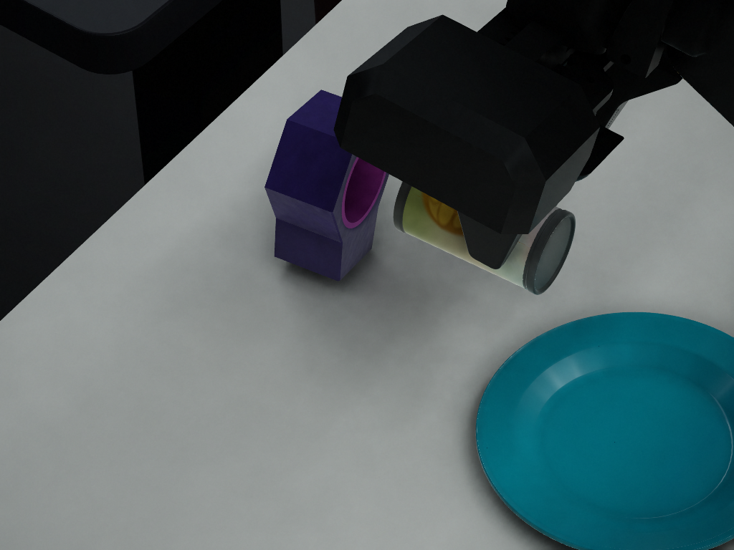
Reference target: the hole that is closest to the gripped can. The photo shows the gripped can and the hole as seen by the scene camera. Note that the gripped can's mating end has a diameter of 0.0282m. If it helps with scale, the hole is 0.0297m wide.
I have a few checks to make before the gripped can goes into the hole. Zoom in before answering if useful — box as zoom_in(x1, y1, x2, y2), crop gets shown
zoom_in(270, 0, 700, 430)
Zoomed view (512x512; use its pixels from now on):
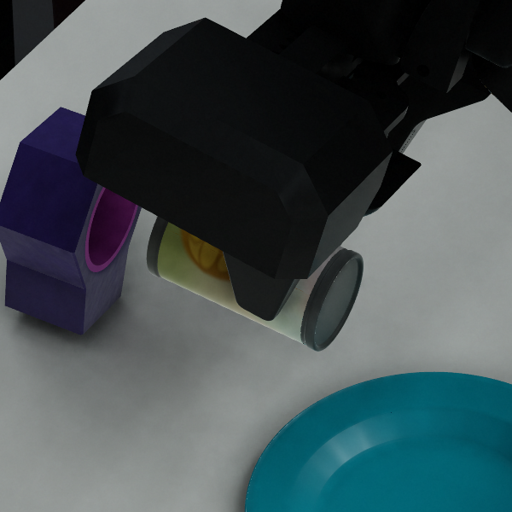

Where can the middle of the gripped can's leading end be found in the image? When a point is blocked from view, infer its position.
(172, 226)

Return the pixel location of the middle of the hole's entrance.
(113, 215)

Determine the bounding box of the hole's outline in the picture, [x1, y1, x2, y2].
[88, 164, 138, 265]

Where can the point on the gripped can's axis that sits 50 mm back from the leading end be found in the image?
(336, 298)

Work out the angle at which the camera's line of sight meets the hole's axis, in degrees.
70°

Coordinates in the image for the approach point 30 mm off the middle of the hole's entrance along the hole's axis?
(210, 251)

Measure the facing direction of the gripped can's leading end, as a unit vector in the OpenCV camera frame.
[-0.85, -0.39, 0.35]

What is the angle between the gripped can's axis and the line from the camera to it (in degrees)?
70°

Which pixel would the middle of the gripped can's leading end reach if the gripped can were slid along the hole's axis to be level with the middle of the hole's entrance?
(97, 198)

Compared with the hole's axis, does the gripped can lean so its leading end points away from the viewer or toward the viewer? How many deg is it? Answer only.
away, 1°

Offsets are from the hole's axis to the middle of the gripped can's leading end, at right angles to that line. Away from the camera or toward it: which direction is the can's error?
Toward the camera.

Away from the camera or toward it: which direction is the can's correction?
Away from the camera.

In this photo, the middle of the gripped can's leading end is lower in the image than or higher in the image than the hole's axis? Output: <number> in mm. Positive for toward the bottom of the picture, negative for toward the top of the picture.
-2.7

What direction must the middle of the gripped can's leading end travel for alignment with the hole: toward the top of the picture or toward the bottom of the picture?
down

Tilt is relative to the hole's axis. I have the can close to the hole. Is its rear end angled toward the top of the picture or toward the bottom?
Bottom

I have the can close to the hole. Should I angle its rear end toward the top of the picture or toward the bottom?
Top
